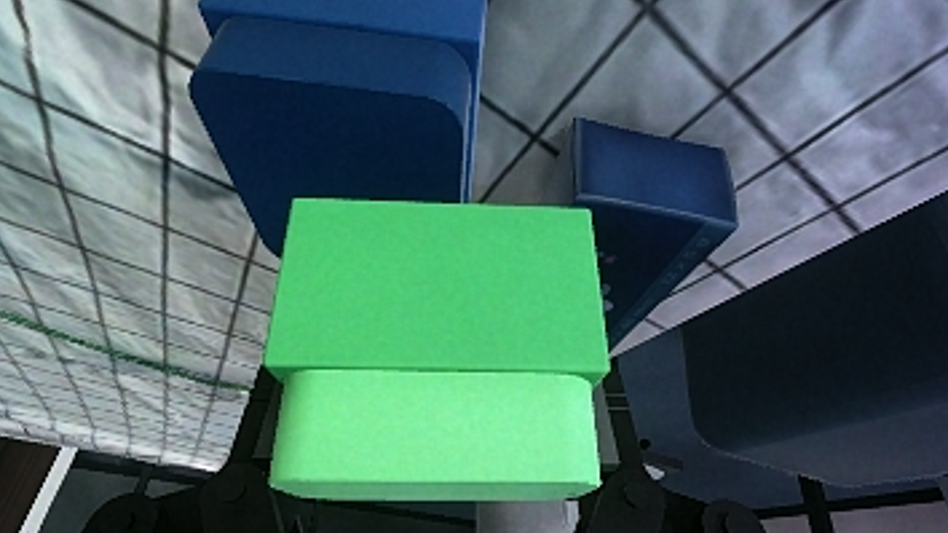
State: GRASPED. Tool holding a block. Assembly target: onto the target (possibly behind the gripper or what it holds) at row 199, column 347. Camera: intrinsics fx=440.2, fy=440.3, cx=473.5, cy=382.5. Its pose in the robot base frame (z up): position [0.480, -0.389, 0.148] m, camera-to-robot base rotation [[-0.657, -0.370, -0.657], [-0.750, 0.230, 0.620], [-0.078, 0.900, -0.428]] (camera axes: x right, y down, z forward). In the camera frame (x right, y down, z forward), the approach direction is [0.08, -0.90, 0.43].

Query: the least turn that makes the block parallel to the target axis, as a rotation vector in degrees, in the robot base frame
[-1, 6, 0]
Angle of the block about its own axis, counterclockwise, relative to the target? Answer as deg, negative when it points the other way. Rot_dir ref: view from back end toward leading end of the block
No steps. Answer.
1
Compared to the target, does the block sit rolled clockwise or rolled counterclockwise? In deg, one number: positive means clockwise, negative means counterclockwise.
-1
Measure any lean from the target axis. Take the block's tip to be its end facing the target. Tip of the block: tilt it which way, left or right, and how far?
6° to the right
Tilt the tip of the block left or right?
Right
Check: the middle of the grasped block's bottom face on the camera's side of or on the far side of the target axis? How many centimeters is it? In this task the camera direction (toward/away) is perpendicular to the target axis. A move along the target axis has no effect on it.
0.52 cm to the far side
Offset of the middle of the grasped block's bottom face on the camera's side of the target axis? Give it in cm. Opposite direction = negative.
-0.52
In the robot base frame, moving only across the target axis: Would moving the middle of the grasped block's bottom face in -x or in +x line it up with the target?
+x
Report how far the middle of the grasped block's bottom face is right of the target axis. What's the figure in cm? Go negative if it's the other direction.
2.95
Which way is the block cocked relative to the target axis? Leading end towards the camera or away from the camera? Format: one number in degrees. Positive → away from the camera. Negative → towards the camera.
-3
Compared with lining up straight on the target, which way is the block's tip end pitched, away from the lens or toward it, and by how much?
Toward the lens, 3°
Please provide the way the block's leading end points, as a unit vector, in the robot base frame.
[0.11, 0.01, -0.99]
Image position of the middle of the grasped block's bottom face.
(445, 286)
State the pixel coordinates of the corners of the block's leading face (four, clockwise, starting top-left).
(290, 196), (591, 207), (536, 340), (352, 336)
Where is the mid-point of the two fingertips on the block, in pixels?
(444, 358)
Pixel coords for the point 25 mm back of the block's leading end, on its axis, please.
(443, 370)
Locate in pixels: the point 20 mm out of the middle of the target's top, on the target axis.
(331, 258)
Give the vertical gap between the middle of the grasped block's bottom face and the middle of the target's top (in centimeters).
1.60
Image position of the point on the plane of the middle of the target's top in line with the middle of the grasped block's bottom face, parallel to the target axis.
(450, 241)
